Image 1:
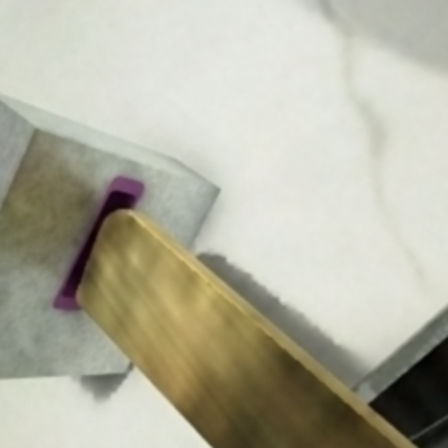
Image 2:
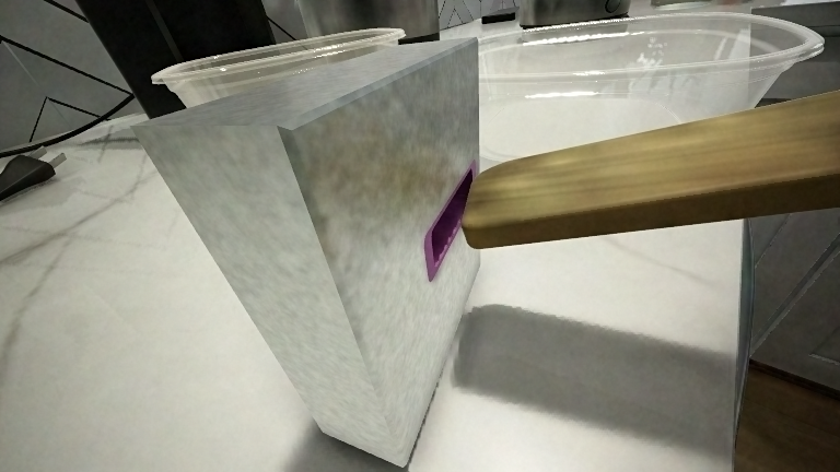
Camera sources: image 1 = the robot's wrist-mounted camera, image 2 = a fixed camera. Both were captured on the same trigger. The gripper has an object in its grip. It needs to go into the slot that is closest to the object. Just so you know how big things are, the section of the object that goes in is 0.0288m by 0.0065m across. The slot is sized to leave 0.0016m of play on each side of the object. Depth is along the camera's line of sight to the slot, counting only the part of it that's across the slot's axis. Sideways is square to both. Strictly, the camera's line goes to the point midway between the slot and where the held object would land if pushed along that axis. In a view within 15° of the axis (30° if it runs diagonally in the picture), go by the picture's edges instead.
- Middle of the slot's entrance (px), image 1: [98, 246]
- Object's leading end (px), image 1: [101, 248]
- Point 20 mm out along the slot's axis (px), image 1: [146, 286]
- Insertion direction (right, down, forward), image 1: [-0.69, -0.53, 0.49]
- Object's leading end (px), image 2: [469, 203]
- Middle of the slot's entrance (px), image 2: [455, 212]
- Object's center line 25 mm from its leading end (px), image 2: [588, 184]
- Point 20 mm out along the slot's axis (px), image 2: [543, 221]
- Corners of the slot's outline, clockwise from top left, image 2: [472, 166], [472, 198], [435, 270], [430, 233]
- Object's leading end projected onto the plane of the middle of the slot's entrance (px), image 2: [456, 202]
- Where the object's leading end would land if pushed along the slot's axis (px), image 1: [93, 242]

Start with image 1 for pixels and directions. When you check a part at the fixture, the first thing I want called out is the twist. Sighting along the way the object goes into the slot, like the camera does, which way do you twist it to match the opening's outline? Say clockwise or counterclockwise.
clockwise

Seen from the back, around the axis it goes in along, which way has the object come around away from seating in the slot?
Counterclockwise

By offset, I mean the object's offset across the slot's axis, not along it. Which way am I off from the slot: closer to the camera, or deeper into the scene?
Closer to the camera.

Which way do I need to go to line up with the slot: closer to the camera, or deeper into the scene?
Deeper into the scene.

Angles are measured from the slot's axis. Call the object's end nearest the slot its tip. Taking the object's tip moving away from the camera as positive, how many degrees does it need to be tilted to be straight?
-14.5°

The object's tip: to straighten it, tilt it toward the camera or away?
Toward, by 14.5°.
